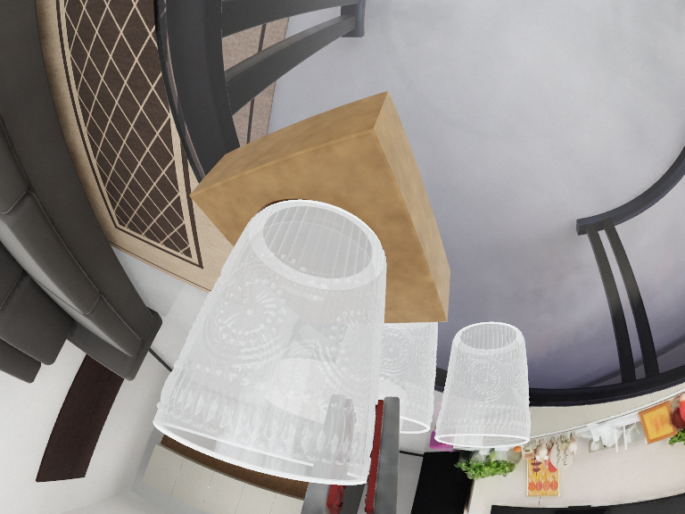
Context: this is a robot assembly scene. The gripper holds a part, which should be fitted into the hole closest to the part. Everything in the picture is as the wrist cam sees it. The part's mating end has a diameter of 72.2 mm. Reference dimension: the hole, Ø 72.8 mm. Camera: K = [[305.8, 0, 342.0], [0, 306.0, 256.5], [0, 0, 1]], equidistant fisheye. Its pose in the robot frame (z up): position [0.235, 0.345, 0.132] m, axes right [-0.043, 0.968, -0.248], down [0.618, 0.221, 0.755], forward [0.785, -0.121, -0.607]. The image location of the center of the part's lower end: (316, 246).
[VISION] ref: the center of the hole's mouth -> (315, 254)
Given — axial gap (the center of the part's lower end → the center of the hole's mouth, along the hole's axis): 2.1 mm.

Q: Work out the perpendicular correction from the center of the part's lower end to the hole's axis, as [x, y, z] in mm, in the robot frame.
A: [8.8, -1.4, 0.0]

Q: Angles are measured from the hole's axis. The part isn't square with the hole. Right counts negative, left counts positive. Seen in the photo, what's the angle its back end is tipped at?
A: -5°

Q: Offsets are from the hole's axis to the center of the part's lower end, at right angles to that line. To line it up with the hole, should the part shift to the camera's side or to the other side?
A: the other side

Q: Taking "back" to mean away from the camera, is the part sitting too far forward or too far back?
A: too far forward

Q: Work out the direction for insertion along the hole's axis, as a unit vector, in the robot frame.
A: [0.00, 0.00, -1.00]

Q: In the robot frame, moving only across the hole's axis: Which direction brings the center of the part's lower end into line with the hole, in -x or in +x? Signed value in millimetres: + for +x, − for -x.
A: 8.8

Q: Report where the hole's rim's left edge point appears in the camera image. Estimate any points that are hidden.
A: (250, 227)

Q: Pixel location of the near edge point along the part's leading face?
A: (334, 203)

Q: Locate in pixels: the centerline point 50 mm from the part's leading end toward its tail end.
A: (288, 344)

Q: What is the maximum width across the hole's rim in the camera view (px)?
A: 142 px

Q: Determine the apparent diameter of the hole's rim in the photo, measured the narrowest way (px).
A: 87 px

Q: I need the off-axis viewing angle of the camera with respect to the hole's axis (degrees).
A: 54°

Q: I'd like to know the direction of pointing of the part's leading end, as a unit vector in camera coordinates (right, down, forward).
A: [0.18, -0.79, 0.58]

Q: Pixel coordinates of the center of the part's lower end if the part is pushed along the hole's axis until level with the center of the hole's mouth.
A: (317, 243)

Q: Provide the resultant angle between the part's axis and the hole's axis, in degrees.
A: 5°
